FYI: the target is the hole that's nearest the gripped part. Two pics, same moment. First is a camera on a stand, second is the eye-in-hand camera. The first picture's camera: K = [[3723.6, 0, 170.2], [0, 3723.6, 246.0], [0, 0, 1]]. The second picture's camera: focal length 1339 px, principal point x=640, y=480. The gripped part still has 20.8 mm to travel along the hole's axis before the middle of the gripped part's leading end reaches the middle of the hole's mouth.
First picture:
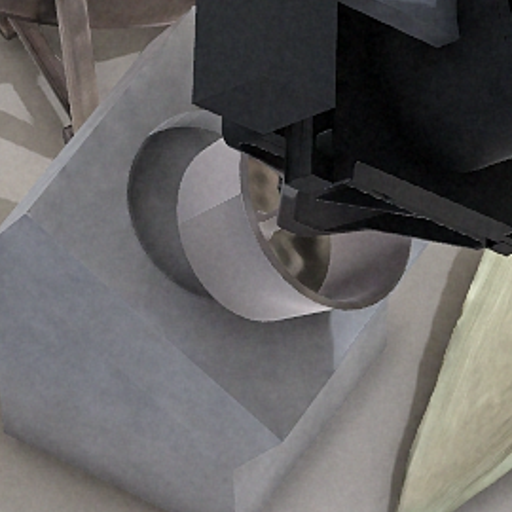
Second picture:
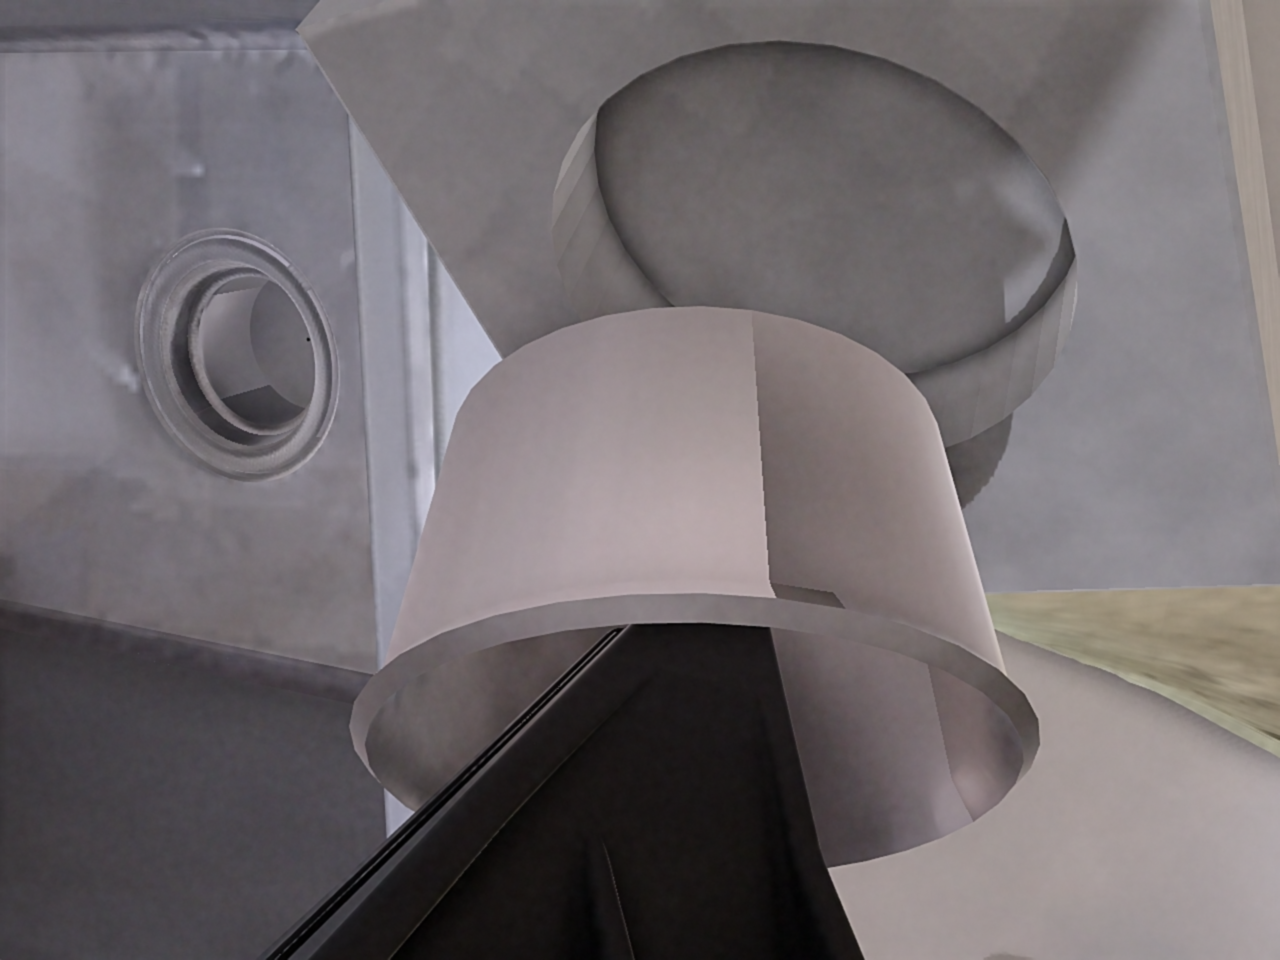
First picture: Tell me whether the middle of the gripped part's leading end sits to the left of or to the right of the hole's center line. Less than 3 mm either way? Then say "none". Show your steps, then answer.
Leading end at x=249, y=231, hole at x=220, y=205
Gap along the axis ≈ 20.8 mm
Pushed straight in, it lands at x=220, y=250
Its miss has a component of 0.4 px to the right
Scale that way ≈ 3.02 px/mm
Offset = 0.4 / 3.02 = 0.1 mm
So: none
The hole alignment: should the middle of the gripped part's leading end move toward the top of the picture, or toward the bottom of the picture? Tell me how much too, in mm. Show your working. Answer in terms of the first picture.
Leading end at x=249, y=231, hole at x=220, y=205
Gap along the axis ≈ 20.8 mm
Pushed straight in, it lands at x=220, y=250
Its miss has a component of 45.2 px toward the bottom of the picture
Scale that way ≈ 3.12 px/mm
Offset = 45.2 / 3.12 = 14.5 mm
So: 14.5 mm up
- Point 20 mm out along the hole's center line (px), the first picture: x=247, y=186
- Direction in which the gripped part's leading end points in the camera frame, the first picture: [-0.63, 0.27, 0.73]
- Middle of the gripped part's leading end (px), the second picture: x=693, y=468
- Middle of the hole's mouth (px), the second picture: x=801, y=280
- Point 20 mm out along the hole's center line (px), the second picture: x=761, y=399
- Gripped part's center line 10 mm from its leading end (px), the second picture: x=693, y=542
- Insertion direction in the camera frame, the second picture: [0.29, -0.73, 0.62]
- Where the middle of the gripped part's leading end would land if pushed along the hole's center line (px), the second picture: x=737, y=347
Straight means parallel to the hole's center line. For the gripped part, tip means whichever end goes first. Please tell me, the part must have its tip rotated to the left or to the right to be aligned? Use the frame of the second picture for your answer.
To the right.
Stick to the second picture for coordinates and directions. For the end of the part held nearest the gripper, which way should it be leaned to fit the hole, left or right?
left
